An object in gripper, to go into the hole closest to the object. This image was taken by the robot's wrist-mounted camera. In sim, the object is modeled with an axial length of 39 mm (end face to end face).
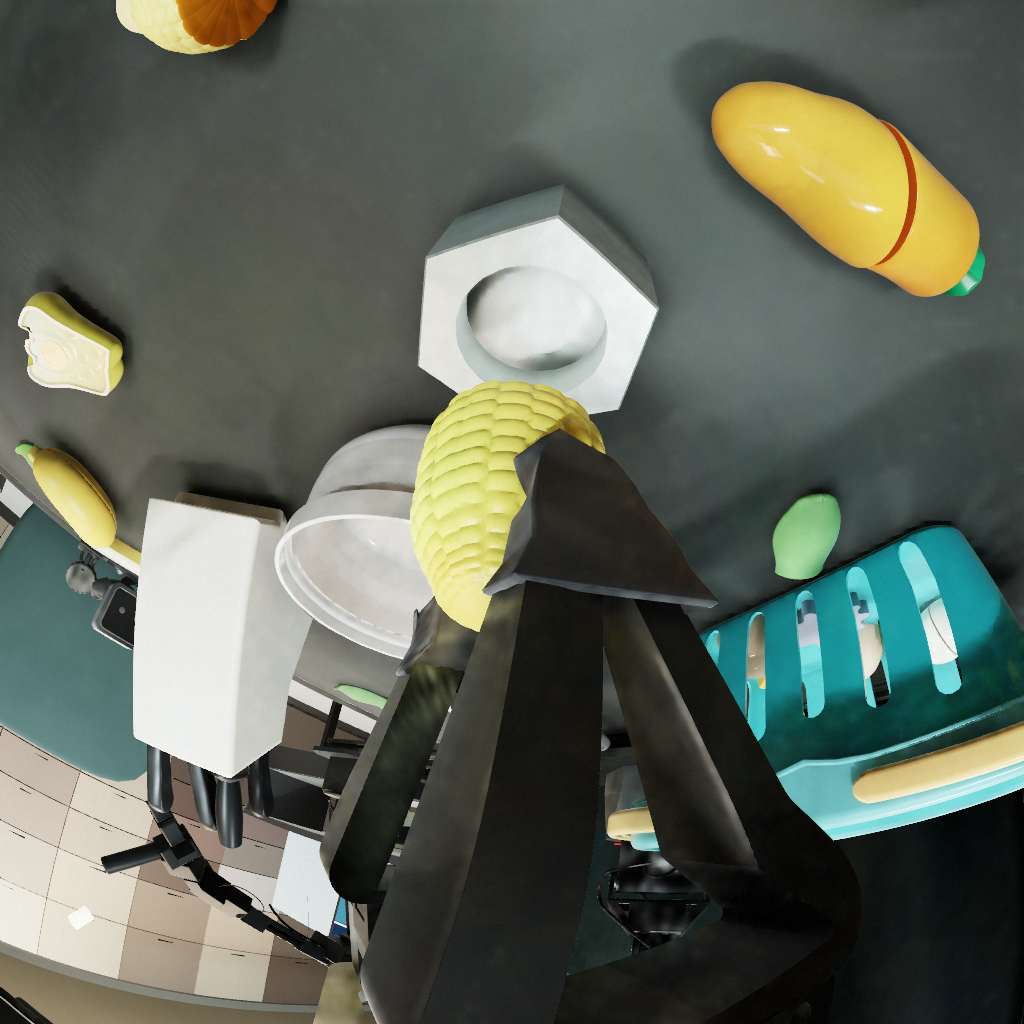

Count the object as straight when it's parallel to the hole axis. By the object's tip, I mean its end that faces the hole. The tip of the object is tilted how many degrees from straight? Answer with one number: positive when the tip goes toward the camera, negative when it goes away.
-5°
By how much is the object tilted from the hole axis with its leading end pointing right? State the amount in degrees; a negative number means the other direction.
-1
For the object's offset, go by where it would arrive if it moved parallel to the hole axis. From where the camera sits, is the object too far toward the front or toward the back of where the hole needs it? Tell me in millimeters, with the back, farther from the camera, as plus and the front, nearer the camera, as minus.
+7 mm
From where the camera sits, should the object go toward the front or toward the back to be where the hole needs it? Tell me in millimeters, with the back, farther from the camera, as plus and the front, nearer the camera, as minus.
-7 mm
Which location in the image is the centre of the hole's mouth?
(530, 336)
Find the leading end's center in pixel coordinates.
(514, 456)
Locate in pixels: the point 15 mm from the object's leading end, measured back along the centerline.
(506, 507)
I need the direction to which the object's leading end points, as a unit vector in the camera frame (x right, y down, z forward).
[0.10, -0.71, 0.70]
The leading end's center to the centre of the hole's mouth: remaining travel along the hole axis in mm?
36 mm
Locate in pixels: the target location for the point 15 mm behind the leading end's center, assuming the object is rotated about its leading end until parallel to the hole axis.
(504, 512)
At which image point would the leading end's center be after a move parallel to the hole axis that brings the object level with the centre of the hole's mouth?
(532, 360)
